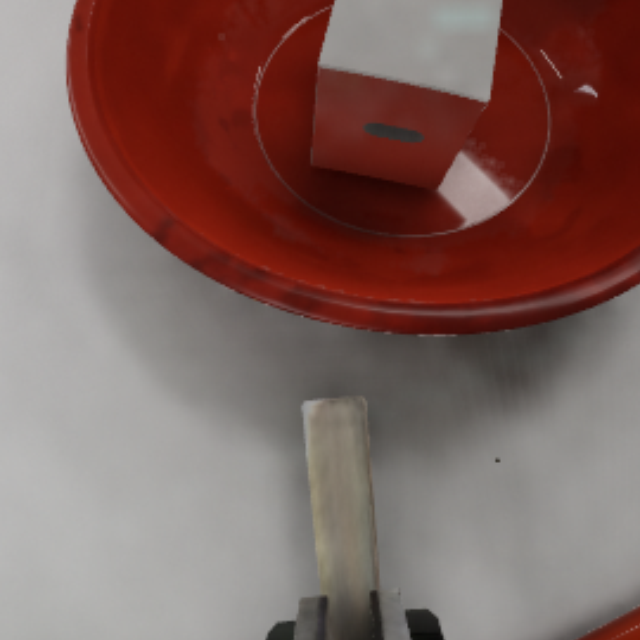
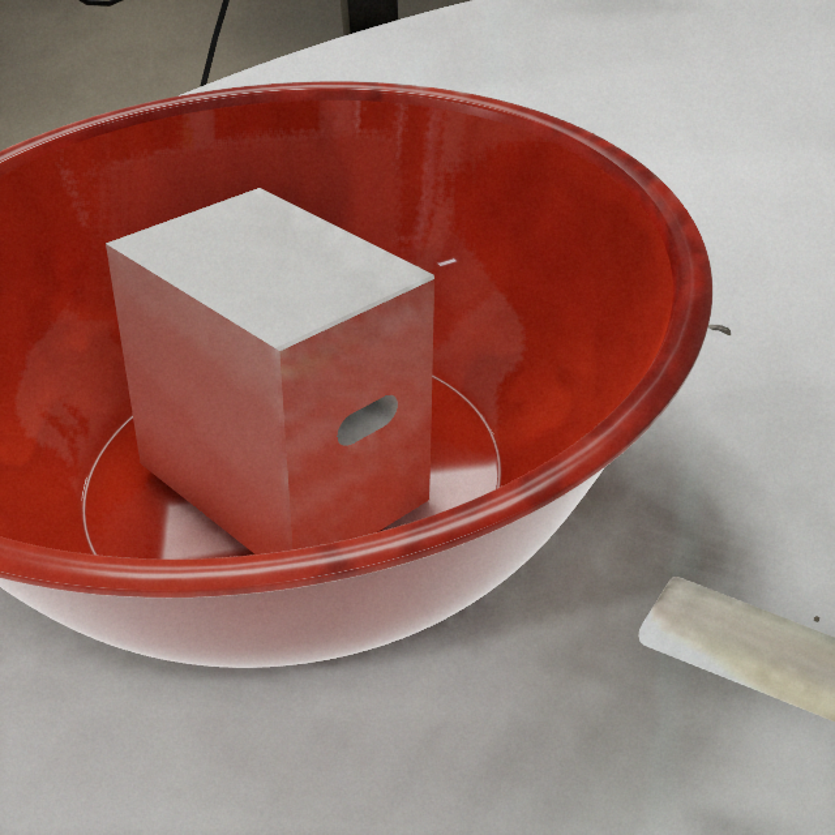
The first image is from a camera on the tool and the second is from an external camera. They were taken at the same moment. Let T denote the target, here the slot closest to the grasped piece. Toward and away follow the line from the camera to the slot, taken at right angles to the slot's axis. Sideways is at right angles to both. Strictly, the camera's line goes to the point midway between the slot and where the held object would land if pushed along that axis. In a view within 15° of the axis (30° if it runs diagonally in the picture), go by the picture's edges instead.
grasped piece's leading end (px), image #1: (333, 398)
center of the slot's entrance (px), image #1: (393, 133)
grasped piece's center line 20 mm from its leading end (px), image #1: (341, 491)
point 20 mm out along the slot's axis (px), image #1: (379, 206)
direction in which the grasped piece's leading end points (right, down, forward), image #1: [-0.09, -1.00, -0.04]
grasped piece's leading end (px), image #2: (654, 607)
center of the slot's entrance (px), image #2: (368, 420)
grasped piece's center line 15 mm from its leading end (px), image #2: (753, 646)
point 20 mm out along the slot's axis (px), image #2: (446, 469)
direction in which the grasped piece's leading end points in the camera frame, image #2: [-0.85, -0.30, 0.42]
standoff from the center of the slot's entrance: 65.7 mm
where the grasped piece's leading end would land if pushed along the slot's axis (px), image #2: (357, 419)
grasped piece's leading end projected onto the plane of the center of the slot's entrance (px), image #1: (383, 127)
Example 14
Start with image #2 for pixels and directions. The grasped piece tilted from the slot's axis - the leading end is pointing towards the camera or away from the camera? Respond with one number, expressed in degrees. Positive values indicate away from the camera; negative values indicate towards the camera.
-9
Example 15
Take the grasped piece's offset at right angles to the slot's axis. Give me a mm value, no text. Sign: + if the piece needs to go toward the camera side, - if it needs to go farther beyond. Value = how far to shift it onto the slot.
-2.9
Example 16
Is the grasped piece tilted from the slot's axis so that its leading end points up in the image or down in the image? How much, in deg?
11° down
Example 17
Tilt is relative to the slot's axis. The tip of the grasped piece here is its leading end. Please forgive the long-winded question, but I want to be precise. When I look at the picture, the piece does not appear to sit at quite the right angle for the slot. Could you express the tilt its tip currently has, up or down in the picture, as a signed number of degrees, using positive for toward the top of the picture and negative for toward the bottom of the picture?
-11°
